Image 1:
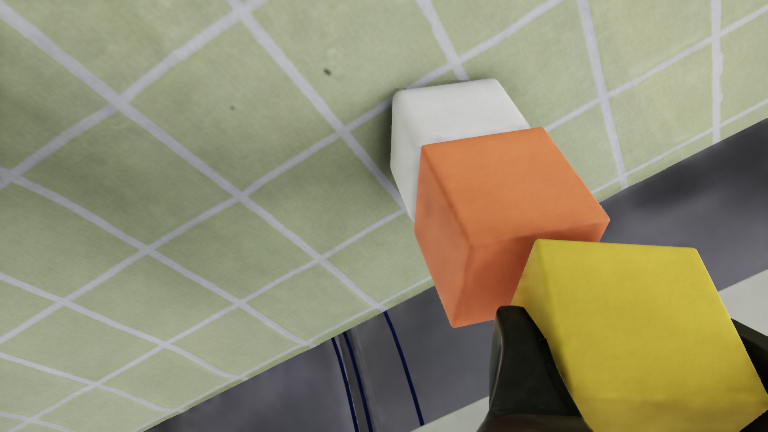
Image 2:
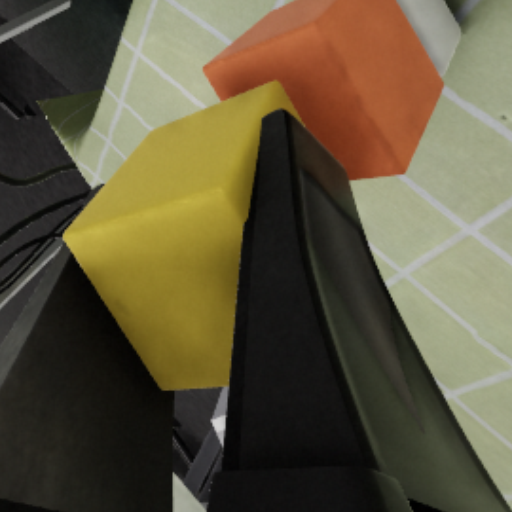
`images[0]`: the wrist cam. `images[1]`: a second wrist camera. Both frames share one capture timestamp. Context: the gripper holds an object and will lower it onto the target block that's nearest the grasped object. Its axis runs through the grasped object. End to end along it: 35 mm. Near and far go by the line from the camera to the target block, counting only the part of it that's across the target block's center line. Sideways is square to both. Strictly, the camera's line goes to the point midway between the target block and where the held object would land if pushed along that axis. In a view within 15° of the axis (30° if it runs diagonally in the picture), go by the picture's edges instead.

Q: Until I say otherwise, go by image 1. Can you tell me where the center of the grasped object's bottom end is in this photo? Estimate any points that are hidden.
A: (589, 288)

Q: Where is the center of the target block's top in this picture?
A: (526, 279)

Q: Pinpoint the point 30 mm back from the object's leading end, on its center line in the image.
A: (626, 415)

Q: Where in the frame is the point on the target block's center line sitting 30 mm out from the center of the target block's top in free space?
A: (587, 392)

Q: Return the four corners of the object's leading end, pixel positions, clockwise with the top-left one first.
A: (534, 236), (697, 245), (635, 331), (501, 324)

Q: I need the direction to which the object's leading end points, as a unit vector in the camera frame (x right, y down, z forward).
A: [0.03, -0.72, 0.69]

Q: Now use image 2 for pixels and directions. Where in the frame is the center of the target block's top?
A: (291, 117)

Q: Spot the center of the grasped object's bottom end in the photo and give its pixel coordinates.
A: (248, 170)

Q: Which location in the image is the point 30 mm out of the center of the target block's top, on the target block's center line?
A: (215, 212)

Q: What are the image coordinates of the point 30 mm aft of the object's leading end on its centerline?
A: (199, 277)

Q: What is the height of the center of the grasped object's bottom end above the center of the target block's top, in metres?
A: 0.009 m

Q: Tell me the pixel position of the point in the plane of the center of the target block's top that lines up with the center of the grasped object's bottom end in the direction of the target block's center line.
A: (268, 145)

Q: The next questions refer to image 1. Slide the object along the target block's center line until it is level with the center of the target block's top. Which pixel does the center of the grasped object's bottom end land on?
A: (570, 258)

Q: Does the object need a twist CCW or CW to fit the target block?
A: It needs a 2° twist CCW.

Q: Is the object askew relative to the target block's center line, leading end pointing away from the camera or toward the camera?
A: away

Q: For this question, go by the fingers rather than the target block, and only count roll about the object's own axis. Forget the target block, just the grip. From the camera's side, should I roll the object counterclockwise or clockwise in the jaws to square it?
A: counterclockwise

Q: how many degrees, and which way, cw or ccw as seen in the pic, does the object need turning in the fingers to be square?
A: 3° ccw

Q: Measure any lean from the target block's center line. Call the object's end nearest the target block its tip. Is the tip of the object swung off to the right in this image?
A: Yes.

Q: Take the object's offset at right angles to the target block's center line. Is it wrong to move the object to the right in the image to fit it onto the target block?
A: Yes

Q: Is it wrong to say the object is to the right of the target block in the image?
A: No

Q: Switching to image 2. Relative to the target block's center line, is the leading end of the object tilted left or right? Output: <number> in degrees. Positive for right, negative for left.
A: -9

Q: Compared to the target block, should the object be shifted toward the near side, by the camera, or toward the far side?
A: Toward the near side, 12 mm.

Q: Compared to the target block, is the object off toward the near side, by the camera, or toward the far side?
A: Toward the far side, 12 mm.
